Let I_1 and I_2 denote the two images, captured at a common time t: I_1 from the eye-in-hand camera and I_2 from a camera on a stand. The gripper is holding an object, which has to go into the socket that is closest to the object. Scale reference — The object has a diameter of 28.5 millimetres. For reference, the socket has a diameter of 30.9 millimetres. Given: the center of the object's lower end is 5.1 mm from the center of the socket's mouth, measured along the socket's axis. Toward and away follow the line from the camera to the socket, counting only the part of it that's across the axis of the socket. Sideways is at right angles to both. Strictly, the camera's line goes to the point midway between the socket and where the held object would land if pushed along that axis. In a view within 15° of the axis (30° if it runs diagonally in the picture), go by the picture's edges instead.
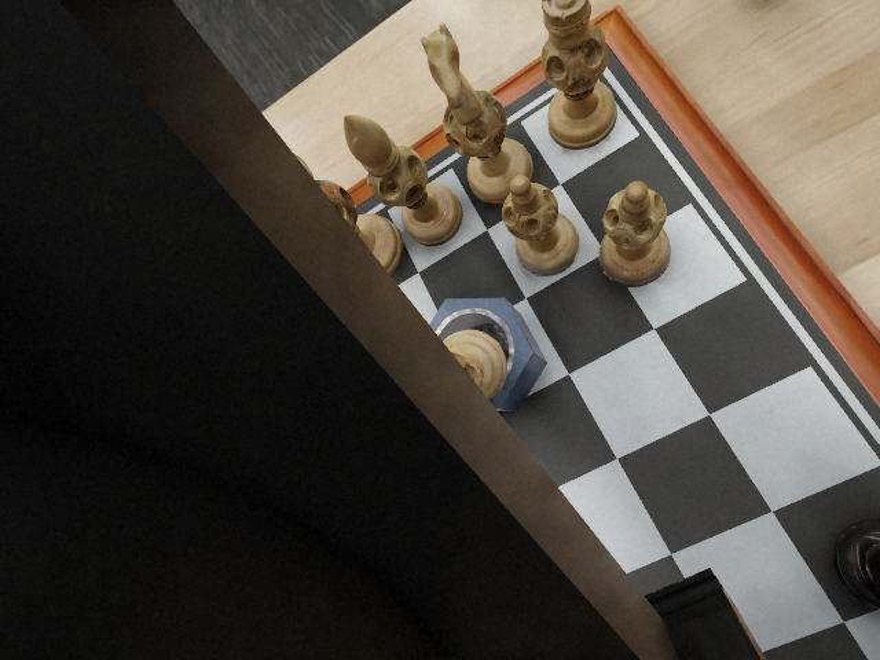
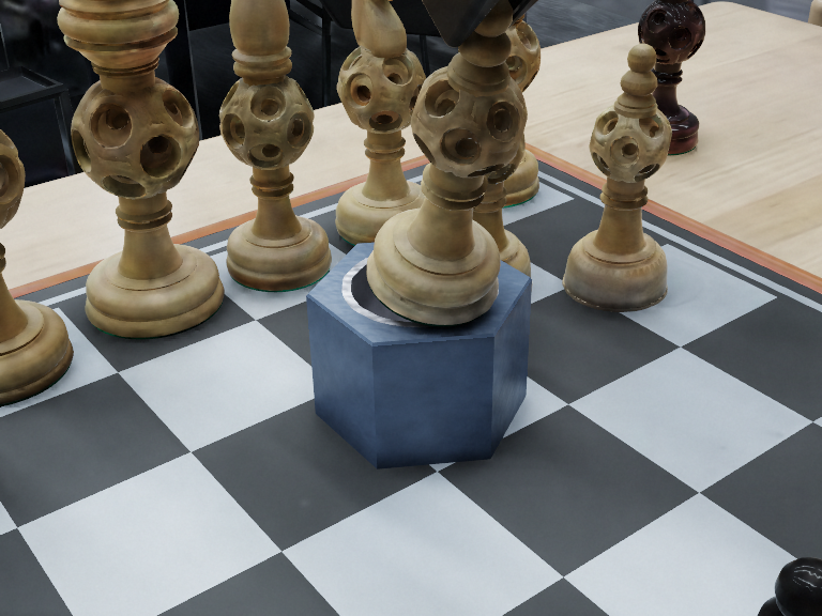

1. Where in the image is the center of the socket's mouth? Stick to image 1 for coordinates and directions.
(471, 351)

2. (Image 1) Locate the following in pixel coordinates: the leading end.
(470, 366)

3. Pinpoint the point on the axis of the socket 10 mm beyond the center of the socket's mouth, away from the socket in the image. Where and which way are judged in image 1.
(463, 347)

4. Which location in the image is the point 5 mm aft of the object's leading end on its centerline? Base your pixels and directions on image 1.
(468, 368)

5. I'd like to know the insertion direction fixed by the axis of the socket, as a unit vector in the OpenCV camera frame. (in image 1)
[0.34, 0.18, 0.92]

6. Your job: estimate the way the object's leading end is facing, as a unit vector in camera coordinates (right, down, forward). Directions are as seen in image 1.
[0.23, -0.07, 0.97]

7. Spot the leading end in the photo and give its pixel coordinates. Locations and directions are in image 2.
(431, 279)

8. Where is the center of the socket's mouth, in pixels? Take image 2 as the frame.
(420, 285)

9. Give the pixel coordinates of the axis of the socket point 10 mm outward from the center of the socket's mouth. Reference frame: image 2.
(419, 245)

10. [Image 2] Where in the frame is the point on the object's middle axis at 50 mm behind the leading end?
(473, 81)

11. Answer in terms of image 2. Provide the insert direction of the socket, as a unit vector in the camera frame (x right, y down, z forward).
[0.02, 0.85, 0.53]

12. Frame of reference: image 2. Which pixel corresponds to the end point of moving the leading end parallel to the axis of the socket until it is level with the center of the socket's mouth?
(432, 300)

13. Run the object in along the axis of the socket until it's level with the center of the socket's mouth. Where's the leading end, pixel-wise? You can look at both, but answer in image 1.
(474, 368)

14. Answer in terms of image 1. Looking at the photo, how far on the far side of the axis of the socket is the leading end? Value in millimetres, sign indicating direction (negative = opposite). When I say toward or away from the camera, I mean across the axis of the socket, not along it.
-4.1

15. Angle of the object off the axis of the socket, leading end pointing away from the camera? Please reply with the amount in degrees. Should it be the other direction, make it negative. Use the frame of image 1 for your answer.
12.1

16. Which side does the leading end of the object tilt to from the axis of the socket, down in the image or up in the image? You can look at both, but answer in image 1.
up

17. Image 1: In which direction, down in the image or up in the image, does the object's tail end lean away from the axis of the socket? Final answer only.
down

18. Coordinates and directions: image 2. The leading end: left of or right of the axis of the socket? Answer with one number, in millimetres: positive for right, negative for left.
2.6

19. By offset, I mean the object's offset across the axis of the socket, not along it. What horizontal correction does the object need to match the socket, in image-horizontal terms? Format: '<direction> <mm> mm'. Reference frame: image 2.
left 2.6 mm
